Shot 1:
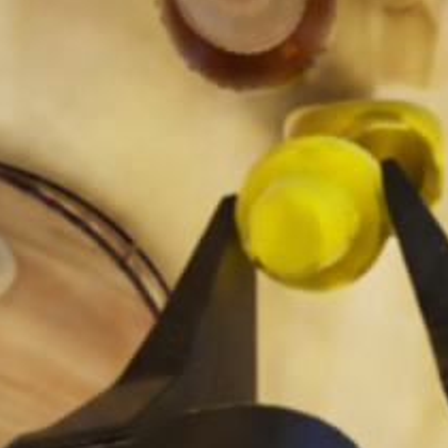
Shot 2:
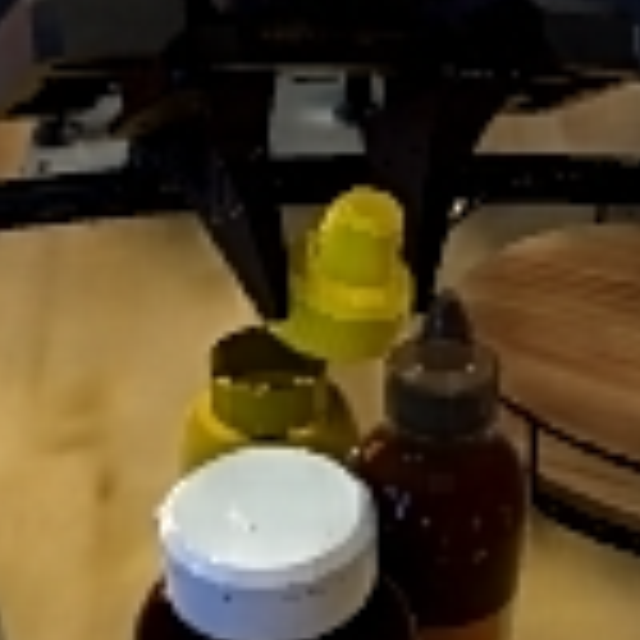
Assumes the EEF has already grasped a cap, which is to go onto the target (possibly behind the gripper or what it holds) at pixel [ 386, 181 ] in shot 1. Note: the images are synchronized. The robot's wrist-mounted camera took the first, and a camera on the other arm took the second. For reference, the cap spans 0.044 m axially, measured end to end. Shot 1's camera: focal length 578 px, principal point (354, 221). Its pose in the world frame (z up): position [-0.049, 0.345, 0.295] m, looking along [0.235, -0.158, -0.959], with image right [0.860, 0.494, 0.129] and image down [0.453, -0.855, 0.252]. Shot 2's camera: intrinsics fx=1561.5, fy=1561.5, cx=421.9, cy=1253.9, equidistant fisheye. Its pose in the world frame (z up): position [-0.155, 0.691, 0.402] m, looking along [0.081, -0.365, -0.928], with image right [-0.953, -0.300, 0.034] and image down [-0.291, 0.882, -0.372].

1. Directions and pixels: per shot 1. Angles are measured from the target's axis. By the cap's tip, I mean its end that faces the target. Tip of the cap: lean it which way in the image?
Left

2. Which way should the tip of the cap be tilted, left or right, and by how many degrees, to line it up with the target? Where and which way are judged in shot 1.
Left, 14 degrees

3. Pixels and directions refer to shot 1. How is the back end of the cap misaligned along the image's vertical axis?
Tilted up

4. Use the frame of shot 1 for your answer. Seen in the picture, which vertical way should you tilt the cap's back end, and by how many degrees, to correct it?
Down, 6°

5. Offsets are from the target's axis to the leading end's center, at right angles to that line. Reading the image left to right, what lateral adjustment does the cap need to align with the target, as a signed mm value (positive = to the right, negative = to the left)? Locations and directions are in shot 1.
+19.8 mm

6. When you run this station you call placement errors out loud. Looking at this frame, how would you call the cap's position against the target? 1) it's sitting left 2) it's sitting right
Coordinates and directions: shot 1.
1

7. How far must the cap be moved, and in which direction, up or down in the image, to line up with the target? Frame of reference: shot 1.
6.0 mm up

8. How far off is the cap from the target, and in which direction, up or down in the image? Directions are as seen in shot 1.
6.0 mm down
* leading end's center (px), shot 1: (322, 208)
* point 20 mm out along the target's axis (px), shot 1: (400, 195)
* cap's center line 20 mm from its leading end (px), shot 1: (308, 219)
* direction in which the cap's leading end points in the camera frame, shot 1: [0.12, -0.16, 0.98]
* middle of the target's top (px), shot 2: (267, 356)
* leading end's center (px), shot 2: (331, 320)
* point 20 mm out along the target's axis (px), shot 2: (265, 302)
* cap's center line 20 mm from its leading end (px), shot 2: (349, 268)
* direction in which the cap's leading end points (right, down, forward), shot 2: [-0.30, 0.31, 0.90]
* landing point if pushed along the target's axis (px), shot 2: (331, 338)
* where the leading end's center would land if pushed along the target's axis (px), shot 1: (320, 203)

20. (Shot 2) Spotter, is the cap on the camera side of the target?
No
